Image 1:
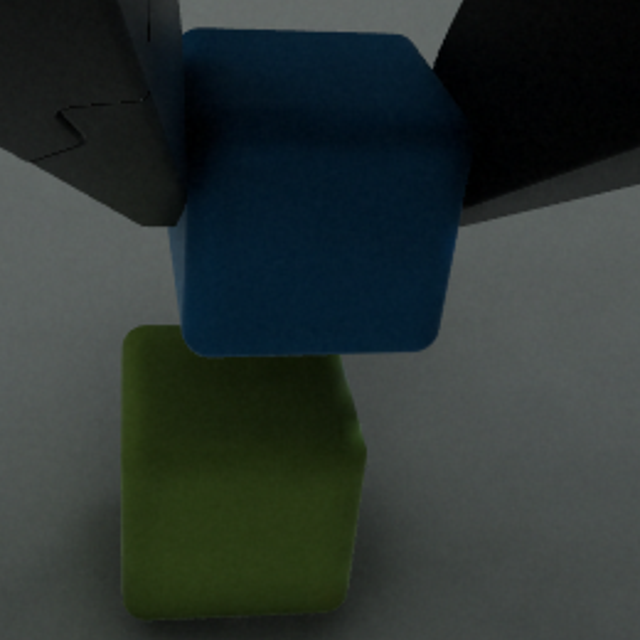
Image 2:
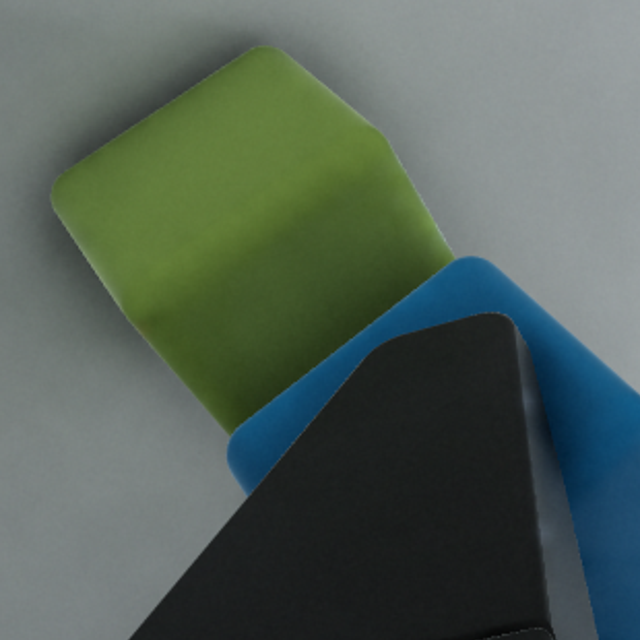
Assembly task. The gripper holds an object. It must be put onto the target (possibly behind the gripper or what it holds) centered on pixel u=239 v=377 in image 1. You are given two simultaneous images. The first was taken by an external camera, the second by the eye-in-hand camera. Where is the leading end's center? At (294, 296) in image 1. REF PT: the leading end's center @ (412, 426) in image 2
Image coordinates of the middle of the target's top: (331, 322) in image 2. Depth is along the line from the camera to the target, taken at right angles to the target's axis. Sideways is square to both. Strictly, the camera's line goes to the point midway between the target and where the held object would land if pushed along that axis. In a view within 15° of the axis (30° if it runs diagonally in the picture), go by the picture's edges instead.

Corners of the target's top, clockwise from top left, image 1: (127, 318), (331, 317), (367, 445), (127, 451)
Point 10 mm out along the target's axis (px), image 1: (243, 304)
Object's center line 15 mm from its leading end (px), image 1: (306, 173)
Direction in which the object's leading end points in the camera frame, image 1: [-0.09, 0.84, 0.53]
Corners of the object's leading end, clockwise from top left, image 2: (207, 435), (465, 236), (578, 419), (364, 596)
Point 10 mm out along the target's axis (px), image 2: (381, 377)
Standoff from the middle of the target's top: 11.2 mm
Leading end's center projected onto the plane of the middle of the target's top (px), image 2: (356, 363)
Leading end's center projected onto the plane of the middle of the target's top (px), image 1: (286, 378)
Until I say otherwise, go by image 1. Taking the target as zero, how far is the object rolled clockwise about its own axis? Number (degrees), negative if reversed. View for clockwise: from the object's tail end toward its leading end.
-2
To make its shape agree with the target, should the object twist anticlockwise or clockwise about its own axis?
Clockwise
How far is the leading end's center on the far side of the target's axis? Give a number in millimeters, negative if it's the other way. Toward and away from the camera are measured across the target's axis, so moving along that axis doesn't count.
0.5
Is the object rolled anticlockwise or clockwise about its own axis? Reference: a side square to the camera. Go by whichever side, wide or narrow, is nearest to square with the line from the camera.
Anticlockwise
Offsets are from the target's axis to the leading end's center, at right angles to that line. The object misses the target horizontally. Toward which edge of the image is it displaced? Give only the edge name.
right
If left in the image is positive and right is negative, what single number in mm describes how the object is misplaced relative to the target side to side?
-5.5 mm
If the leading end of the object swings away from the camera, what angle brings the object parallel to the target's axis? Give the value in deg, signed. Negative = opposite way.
0
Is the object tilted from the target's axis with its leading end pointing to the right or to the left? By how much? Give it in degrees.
1° left
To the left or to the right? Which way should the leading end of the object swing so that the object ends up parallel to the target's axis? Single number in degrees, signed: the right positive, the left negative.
1
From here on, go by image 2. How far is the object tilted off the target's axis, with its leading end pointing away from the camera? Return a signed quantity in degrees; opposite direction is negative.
-1
